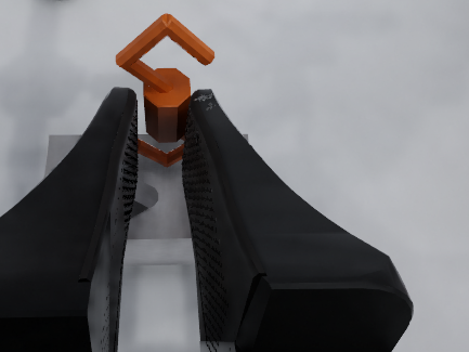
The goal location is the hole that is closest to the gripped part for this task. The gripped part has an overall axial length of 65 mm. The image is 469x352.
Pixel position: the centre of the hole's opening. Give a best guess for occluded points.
(113, 197)
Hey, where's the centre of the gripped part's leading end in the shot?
(167, 163)
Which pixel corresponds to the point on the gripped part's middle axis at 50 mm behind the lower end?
(166, 64)
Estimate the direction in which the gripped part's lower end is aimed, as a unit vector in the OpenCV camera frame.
[-0.07, 0.50, 0.86]
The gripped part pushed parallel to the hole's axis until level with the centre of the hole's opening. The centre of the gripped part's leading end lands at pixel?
(167, 165)
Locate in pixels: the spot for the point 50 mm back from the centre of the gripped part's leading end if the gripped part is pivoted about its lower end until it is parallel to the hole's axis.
(166, 75)
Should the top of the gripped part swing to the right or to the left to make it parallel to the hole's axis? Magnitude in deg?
Left, 1 deg
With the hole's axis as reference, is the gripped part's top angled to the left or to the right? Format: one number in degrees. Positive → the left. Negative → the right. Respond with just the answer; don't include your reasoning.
-1
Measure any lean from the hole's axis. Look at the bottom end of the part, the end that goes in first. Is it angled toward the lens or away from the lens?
toward
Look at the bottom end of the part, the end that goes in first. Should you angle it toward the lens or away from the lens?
away
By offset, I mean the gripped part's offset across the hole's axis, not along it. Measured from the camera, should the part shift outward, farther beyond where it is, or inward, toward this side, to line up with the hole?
Inward
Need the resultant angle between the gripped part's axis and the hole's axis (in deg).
3 deg
